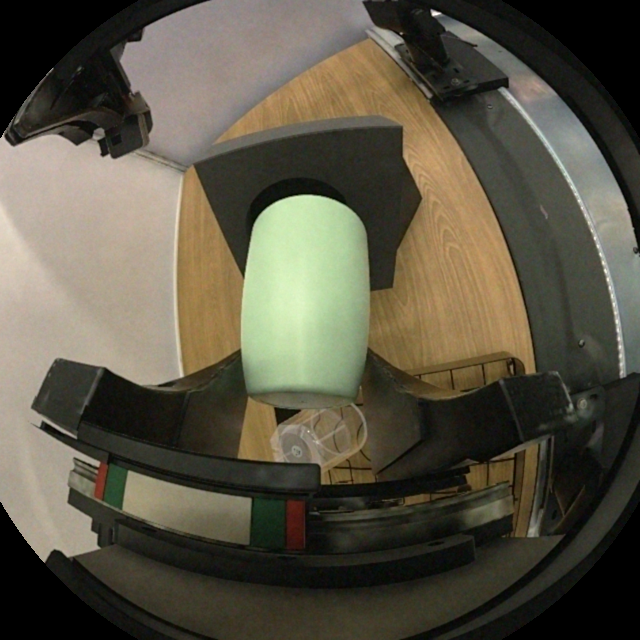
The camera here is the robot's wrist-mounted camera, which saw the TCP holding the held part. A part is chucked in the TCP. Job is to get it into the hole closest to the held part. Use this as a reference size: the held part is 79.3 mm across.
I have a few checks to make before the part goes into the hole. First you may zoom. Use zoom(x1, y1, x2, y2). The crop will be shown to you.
zoom(130, 170, 490, 530)
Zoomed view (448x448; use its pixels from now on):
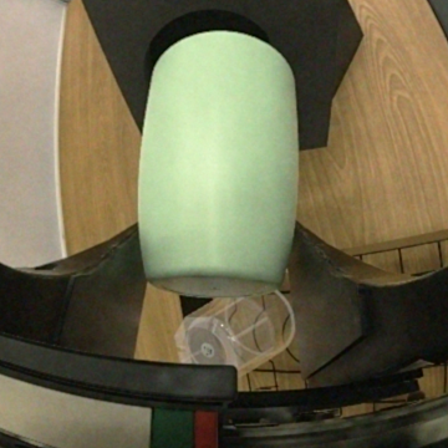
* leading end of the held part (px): (222, 90)
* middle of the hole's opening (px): (210, 72)
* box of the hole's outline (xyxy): [143, 9, 277, 123]
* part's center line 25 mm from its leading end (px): (220, 125)
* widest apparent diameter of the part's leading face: 142 px
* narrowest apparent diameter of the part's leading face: 103 px
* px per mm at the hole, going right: 1.7
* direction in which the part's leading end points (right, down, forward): [0.01, -0.88, 0.48]
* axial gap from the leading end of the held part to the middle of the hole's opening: 20.8 mm
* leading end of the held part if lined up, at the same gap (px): (212, 92)
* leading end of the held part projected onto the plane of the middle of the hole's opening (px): (220, 70)
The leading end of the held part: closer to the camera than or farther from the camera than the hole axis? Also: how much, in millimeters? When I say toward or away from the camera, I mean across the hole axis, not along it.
0.6 mm closer
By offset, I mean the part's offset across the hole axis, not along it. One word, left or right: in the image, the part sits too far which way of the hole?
right
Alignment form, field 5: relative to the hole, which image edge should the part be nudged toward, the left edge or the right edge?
Left edge
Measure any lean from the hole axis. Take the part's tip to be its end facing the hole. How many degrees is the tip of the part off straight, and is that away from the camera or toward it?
8°, toward the camera
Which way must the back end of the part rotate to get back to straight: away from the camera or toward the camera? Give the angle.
Toward the camera, 8°
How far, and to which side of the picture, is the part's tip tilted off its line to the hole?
7° to the right
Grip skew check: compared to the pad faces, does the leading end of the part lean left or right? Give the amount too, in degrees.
1° right
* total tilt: 11°
